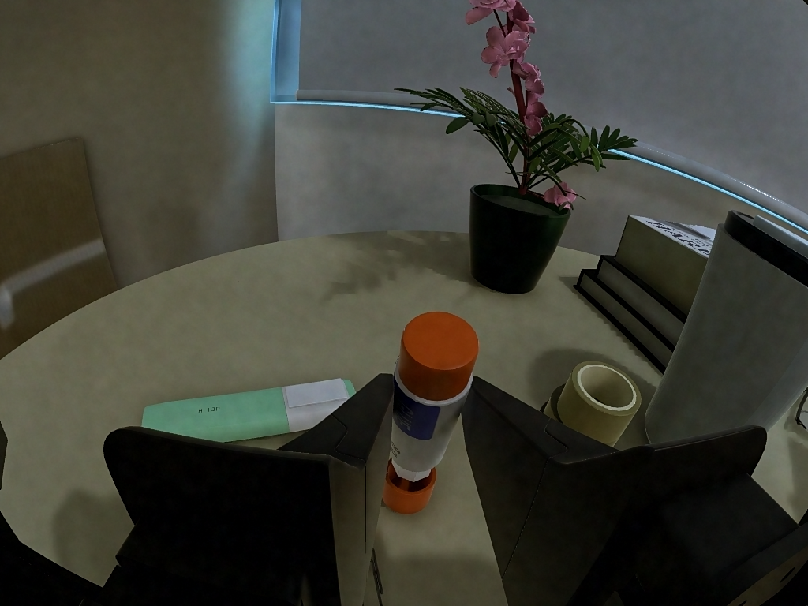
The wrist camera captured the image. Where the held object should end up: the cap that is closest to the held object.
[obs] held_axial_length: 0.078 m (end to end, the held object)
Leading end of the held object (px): [412, 462]
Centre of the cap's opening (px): [410, 472]
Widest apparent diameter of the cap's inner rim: 45 px
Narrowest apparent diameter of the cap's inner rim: 36 px
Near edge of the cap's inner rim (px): [406, 491]
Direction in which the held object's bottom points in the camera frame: [-0.06, 0.71, 0.70]
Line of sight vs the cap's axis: 33 deg
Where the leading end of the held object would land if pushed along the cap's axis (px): [411, 468]

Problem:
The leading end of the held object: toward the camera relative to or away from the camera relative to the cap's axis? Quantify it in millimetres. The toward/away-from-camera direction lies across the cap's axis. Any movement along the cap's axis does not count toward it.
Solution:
Away, 2 mm

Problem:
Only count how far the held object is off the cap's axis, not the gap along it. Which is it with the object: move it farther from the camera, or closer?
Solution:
Move it closer to the camera, 2 mm.

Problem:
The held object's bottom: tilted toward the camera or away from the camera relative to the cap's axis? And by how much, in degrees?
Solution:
Away, 13 deg

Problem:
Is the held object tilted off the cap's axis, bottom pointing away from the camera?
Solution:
Yes
